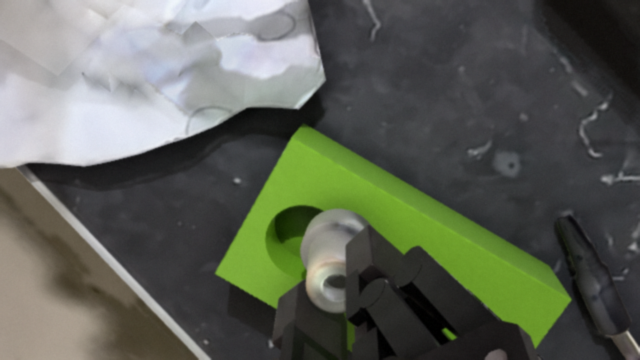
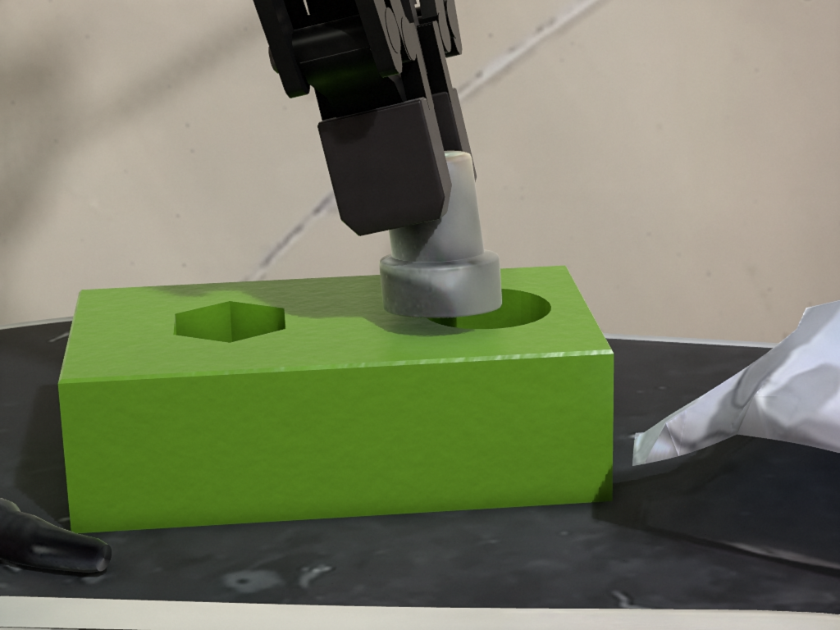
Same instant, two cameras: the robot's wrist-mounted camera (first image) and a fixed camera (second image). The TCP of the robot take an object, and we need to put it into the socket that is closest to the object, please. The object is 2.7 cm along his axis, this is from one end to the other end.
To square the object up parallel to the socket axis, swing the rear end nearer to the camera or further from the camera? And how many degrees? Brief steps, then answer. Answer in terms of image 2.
Leading end at (442, 307)
10 mm back along its center line: (440, 250)
If it were straight, that would be at (441, 252)
The difference has a component of 2.6 px further from the camera
At about 1.73 px/mm, that's 2.6 / 1.73 = 1.5 mm
Its rear end leans asin(1.5 / 10) = 9° that way, so its leading end points nearer to the camera
=> nearer, 9°
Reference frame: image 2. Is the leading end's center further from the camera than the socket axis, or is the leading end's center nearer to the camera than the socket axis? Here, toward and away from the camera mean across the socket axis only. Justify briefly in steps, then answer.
Image 2: leading end at (442, 307), socket at (485, 307)
Image 1: leading end at (341, 241), socket at (304, 243)
Let g be the gap along the axis, d the offset away from image 2's camera, and s the offset to the right in image 2
s ≈ -7.5 mm
In image 2 it looks 0.1 mm out along the axis: 0.95 g + 0.32 d = 0.1
In image 1 it looks -4.1 mm out along the axis: 0.34 g + 0.9 d - 0.26 s = -4.1
Solving: g = 2.7 mm, d = -7.7 mm
=> nearer
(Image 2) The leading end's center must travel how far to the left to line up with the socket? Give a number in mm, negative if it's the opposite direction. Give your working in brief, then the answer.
Leading end at (442, 307), socket at (485, 307)
Gap along the axis ≈ 2.8 mm
Pushed straight in, it lands at (442, 323)
Its miss has a component of 43.1 px to the left
Scale that way ≈ 5.72 px/mm
Offset = 43.1 / 5.72 = 7.5 mm
=> -7.5
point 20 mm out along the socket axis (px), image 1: (295, 268)
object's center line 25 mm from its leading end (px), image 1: (326, 285)
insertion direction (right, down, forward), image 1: [0.10, -0.23, 0.97]
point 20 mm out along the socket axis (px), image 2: (484, 198)
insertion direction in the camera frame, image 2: [0.02, 0.94, 0.33]
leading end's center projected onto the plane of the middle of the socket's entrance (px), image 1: (341, 237)
